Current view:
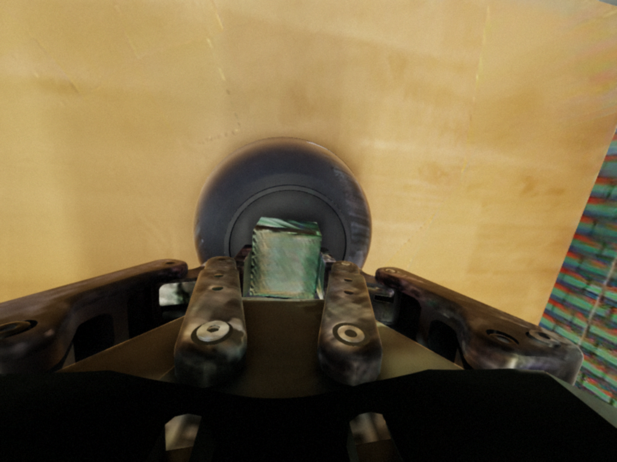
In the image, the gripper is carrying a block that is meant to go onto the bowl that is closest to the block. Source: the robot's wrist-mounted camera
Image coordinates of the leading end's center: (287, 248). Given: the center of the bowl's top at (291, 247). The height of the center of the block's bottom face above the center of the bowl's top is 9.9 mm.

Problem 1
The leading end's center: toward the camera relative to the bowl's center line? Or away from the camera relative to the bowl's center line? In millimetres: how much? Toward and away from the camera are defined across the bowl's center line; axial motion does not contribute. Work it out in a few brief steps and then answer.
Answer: Leading end at (287, 248), bowl at (291, 247)
Gap along the axis ≈ 9.9 mm
Pushed straight on, it lands at (286, 243)
Its miss has a component of 4.9 px toward the camera
Scale that way ≈ 1.3 px/mm
Offset = 4.9 / 1.3 = 3.8 mm
So: 3.8 mm toward
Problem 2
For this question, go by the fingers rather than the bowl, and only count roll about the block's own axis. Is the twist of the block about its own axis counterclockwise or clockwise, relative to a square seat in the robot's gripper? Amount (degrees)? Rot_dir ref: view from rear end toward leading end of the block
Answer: 2 degrees clockwise
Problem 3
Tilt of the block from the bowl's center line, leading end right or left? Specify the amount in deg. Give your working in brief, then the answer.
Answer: Leading end at (287, 248)
20 mm back along its center line: (286, 259)
If it were straight, that would be at (289, 258)
The difference has a component of 3.0 px left
At about 1.69 px/mm, that's 3.0 / 1.69 = 1.8 mm
Its rear end leans asin(1.8 / 20) = 5° that way, so its leading end points right
So: 5 degrees right
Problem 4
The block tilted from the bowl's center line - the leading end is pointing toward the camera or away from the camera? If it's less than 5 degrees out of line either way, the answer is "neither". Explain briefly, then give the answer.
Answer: Leading end at (287, 248)
20 mm back along its center line: (286, 259)
If it were straight, that would be at (289, 258)
The difference has a component of 0.1 px away from the camera
At about 1.57 px/mm, that's 0.1 / 1.57 = 0.1 mm
Its rear end leans asin(0.1 / 20) = 0° that way
So: neither
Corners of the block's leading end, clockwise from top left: (260, 216), (318, 222), (311, 276), (257, 272)
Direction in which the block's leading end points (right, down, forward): [-0.07, -0.27, 0.96]
